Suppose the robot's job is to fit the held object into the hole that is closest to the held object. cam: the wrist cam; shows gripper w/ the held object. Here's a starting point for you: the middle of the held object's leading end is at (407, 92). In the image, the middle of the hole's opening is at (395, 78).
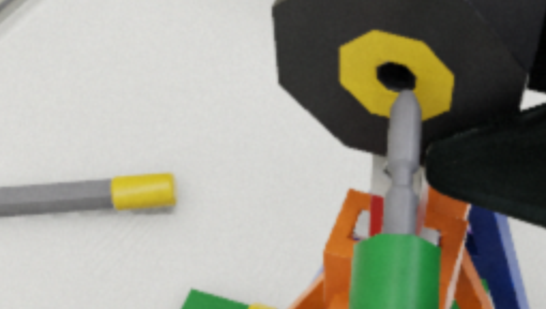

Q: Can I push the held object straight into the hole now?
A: No. Tilt the held object's rear end 14 degrees left and 6 degrees to the near side, pivoting on its leading end. Shift the held object 2.9 mm left and 0.9 mm to the near side. Then guide it straight in.

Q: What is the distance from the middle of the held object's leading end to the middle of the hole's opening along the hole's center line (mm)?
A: 1.4 mm

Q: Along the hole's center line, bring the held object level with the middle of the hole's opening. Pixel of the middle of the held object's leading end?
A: (409, 87)

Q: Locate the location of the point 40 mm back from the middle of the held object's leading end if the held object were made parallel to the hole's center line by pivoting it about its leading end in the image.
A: (344, 264)
